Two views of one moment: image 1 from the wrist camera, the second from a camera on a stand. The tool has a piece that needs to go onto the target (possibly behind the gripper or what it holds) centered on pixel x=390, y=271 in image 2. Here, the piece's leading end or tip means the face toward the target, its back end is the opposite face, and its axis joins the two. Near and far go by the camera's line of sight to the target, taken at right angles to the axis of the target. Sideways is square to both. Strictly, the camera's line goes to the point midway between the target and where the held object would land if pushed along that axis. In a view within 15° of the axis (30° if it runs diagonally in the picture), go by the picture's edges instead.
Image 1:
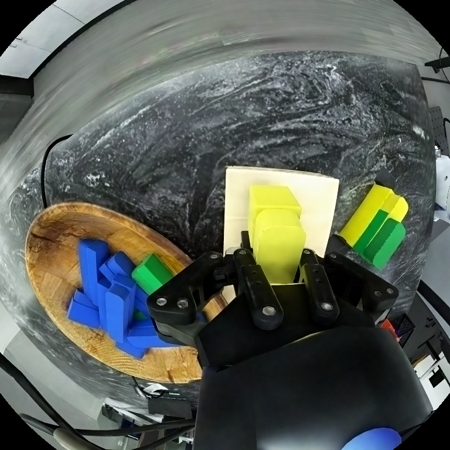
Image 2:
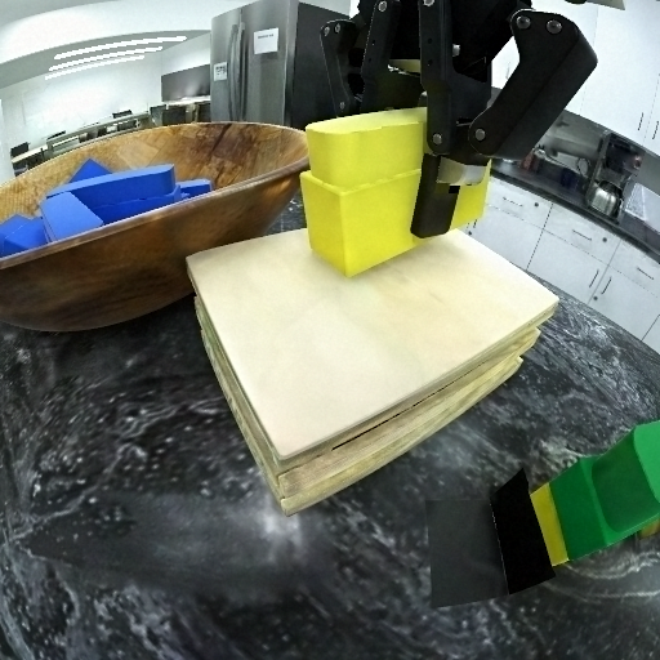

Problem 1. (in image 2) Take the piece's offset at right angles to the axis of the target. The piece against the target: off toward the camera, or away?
away

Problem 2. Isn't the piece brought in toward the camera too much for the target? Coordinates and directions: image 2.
No

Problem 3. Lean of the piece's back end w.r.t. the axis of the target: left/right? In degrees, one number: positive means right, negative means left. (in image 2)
-8

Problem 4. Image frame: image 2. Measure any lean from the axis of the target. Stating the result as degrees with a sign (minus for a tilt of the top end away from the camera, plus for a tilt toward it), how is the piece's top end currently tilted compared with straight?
+8°

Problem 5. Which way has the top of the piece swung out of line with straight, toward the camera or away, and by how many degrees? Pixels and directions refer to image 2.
Toward the camera, 8°

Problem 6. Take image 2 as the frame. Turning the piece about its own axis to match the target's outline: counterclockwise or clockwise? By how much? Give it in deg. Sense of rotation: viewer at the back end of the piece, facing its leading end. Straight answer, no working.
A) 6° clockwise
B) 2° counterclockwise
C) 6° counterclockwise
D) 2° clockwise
D
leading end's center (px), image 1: (264, 234)
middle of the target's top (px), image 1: (277, 252)
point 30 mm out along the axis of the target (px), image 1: (284, 268)
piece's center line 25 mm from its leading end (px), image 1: (268, 252)
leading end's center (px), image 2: (405, 228)
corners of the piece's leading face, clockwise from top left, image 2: (309, 247), (442, 196), (483, 216), (347, 278)
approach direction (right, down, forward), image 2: [-0.08, 0.74, 0.67]
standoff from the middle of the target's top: 0.0104 m
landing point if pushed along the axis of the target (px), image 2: (401, 245)
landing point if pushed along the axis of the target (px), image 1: (262, 230)

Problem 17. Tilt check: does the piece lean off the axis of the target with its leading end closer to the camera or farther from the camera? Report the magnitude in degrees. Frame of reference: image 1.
10° closer

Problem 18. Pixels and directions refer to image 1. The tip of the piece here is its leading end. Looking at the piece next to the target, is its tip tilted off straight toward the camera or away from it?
Its tip is tilted off toward the camera.

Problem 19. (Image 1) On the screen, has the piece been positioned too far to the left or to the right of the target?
It has been positioned too far to the left.

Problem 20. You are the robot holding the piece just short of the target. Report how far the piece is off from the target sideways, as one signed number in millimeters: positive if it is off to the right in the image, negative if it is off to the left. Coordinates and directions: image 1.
-5.7 mm
